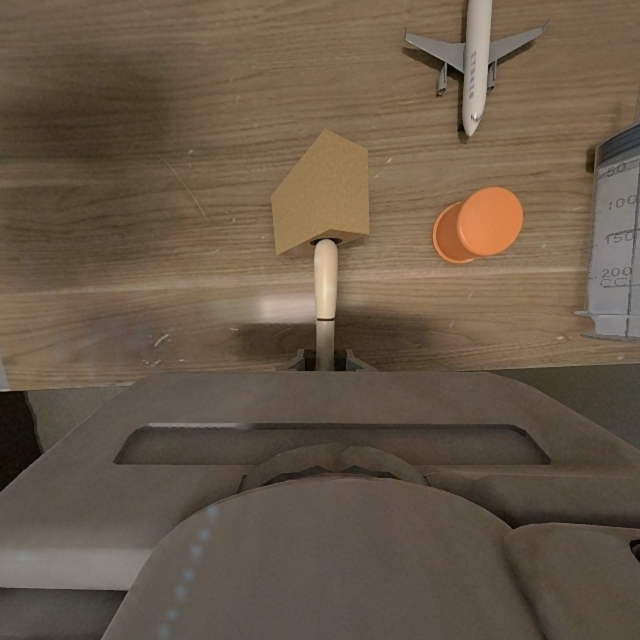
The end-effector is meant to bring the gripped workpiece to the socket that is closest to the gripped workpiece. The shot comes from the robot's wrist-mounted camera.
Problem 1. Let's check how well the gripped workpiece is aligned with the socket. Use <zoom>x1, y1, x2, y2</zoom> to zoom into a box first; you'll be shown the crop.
<zoom>260, 200, 380, 320</zoom>
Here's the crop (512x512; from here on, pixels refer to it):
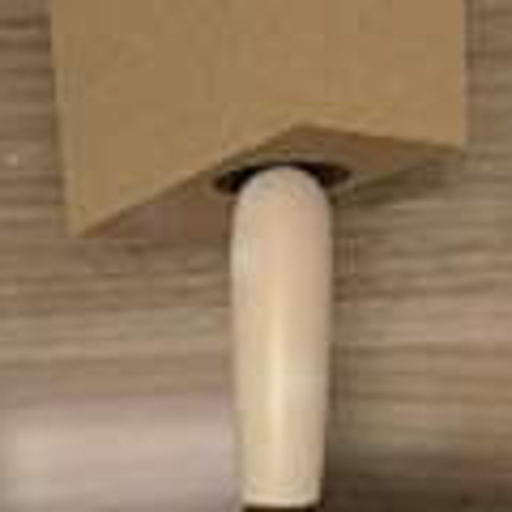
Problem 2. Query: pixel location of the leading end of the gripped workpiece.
(283, 169)
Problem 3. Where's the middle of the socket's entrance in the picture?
(281, 180)
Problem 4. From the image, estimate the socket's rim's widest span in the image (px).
117 px
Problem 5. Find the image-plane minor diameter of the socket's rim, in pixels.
28 px
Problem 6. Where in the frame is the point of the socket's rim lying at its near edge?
(280, 165)
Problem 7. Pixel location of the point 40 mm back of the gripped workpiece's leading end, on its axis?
(280, 415)
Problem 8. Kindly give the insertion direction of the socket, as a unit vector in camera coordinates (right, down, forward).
[-0.06, -0.99, -0.15]
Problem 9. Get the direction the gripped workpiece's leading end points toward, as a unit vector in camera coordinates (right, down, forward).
[0.01, -0.99, -0.17]
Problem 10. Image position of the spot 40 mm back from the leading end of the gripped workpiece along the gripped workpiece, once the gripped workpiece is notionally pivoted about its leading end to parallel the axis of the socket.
(296, 415)
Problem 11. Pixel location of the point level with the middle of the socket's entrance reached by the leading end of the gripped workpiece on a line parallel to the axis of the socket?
(282, 158)
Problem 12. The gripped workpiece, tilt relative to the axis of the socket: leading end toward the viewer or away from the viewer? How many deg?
Toward, 1.3 degrees
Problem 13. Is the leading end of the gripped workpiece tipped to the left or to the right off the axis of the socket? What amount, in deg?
Right, 3.9 degrees
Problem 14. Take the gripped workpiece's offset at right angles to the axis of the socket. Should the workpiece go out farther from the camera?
Yes
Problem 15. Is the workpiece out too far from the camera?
No
